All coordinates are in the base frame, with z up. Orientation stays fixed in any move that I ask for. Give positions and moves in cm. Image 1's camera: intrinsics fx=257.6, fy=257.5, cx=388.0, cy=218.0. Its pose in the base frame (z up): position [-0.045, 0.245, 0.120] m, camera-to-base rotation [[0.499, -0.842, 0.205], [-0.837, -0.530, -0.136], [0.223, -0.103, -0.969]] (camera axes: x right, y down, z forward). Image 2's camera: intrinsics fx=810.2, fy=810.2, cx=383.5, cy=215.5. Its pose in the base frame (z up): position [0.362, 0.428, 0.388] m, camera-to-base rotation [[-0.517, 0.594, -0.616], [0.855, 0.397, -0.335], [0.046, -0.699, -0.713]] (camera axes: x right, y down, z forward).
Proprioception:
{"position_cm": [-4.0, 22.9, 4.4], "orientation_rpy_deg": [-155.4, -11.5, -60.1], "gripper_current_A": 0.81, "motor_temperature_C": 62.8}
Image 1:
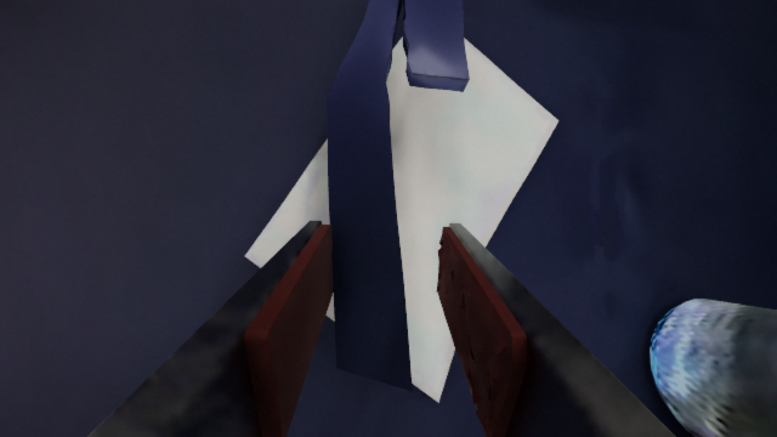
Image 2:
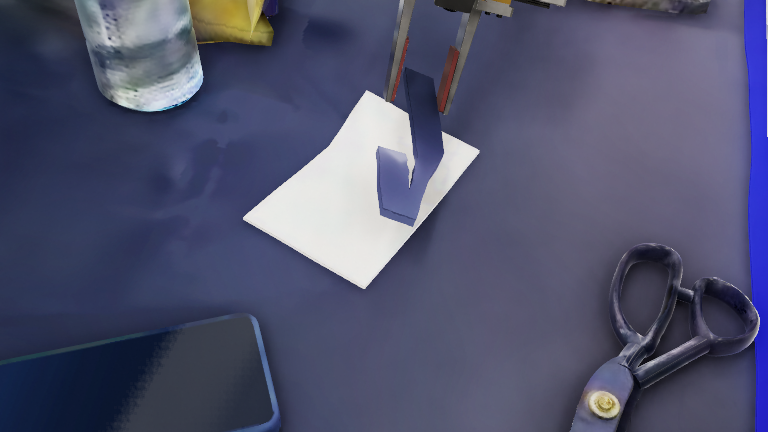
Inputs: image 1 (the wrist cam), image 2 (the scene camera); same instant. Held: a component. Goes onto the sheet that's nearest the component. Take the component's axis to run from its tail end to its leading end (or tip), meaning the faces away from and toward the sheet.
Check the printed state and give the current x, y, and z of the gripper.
[-4.0, 22.9, 4.4]
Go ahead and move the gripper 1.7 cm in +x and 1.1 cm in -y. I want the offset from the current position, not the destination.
[1.7, -1.1, 0.0]
